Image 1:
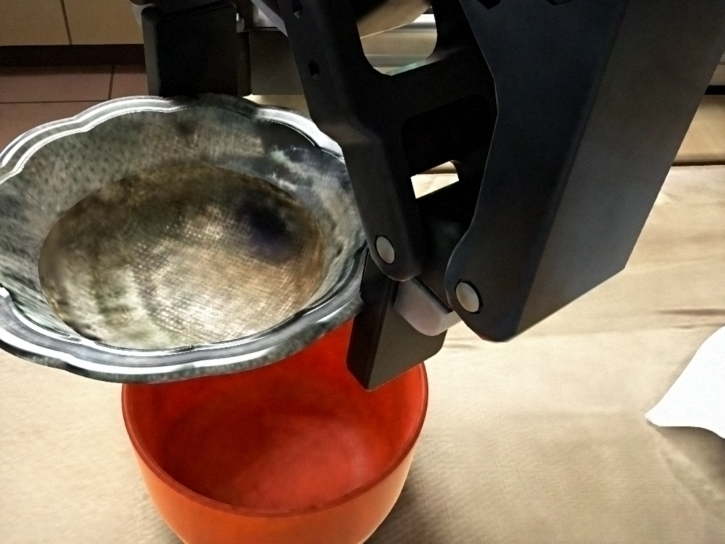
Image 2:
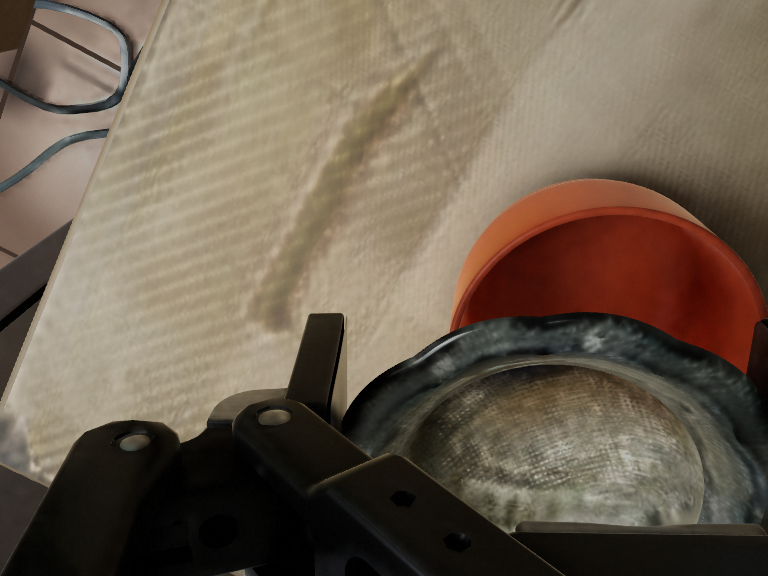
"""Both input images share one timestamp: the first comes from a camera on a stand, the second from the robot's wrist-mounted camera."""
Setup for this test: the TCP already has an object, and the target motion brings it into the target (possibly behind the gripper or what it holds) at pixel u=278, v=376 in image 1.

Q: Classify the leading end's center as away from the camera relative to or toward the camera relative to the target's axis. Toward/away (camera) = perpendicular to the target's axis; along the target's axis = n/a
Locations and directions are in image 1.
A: away
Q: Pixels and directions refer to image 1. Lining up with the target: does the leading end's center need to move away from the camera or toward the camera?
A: toward
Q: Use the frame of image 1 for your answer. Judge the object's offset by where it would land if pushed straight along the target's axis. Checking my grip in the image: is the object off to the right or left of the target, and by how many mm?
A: Left, 19.5 mm
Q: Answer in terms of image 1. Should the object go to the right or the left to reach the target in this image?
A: The right
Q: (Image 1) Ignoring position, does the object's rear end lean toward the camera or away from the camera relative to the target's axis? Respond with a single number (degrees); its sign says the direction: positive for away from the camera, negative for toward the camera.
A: 1
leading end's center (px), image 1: (190, 304)
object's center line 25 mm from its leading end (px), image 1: (180, 221)
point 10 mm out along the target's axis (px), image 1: (277, 350)
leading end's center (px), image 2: (541, 452)
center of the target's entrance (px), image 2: (605, 359)
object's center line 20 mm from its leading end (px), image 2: (549, 509)
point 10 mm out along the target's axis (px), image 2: (613, 380)
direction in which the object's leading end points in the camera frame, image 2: [0.10, -0.38, 0.92]
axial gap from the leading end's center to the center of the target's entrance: 19.7 mm
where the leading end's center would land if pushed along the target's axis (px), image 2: (532, 406)
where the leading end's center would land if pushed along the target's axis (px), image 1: (196, 357)
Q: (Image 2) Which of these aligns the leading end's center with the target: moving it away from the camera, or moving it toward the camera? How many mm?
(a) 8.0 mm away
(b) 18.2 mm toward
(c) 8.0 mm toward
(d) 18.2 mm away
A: c
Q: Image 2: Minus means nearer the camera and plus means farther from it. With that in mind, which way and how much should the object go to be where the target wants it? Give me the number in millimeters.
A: -8.0 mm
